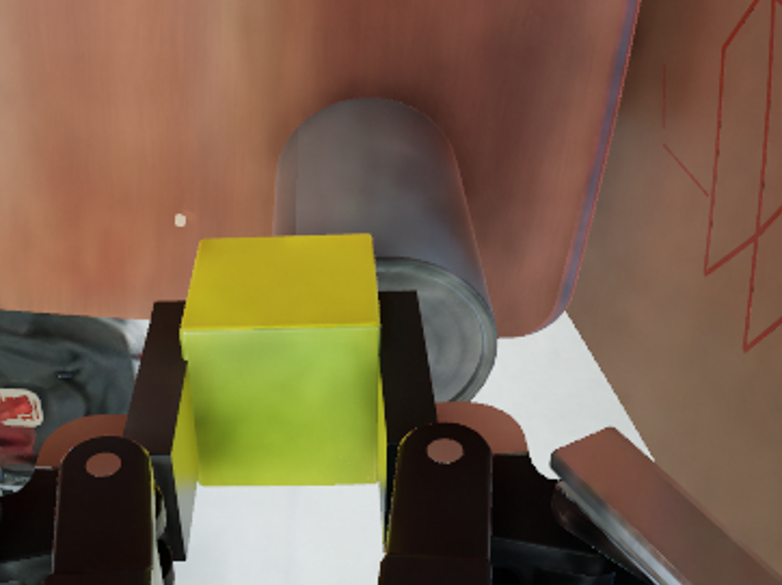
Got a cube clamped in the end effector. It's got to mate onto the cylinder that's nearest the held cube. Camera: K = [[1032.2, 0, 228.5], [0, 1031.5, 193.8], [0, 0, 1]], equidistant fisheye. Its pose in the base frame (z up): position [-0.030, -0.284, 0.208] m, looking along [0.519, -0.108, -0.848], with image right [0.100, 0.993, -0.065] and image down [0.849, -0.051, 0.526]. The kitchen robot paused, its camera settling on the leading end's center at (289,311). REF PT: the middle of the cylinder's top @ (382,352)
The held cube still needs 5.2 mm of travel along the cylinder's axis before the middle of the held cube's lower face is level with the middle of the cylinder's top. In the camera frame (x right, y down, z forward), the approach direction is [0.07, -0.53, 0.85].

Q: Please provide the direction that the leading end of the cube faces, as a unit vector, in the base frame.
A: [0.11, 0.00, -0.99]
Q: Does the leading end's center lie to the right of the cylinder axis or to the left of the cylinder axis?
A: left
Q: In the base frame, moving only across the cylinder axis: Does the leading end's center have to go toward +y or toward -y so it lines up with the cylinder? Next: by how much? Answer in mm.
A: +y, 16 mm
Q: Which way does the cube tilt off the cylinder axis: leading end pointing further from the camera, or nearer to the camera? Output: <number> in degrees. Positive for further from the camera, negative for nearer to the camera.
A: 7
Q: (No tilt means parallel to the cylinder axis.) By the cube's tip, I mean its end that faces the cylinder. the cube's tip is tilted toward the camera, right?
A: no
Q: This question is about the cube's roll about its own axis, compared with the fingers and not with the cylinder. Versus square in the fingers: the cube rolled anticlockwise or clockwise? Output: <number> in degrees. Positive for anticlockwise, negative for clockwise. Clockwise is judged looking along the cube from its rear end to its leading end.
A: 0
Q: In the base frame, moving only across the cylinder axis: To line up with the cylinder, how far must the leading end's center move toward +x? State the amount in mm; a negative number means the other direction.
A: 15
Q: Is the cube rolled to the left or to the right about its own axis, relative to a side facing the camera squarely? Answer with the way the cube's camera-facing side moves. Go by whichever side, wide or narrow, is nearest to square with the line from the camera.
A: left
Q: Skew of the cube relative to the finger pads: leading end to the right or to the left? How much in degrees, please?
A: right, 1 degree
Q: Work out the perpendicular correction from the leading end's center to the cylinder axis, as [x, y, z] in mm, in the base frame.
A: [14.6, 16.1, 0.0]
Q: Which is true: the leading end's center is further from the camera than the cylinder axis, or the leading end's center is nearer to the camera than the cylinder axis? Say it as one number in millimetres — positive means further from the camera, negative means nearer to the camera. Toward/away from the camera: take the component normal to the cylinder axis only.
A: -14
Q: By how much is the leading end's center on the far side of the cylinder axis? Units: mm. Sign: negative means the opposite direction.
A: -14
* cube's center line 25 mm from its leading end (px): (284,397)
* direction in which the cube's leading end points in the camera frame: [0.08, -0.43, 0.90]
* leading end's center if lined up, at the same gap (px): (383,370)
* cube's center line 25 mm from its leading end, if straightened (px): (286,412)
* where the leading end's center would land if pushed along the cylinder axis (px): (290,293)
